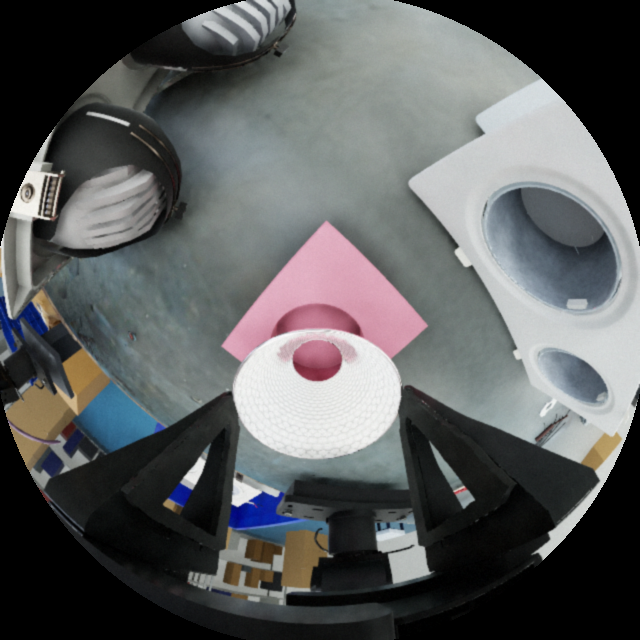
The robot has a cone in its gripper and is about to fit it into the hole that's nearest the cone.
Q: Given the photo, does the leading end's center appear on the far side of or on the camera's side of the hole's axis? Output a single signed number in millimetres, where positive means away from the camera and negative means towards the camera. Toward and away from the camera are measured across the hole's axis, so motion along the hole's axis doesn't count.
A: 7

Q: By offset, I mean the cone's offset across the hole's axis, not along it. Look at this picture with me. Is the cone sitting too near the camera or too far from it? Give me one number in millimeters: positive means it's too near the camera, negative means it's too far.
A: -7 mm

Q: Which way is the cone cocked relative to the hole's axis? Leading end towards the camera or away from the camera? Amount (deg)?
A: away, 4°

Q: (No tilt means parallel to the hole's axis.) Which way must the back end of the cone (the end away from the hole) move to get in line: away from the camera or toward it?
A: Away from the camera

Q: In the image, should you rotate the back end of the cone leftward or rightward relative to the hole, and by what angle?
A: Leftward, 2°
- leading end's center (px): (317,361)
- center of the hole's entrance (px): (317,348)
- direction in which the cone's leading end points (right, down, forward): [-0.01, -0.34, 0.94]
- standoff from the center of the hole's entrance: 3 mm
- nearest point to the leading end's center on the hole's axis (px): (317,351)
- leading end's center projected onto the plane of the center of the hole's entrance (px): (317,358)
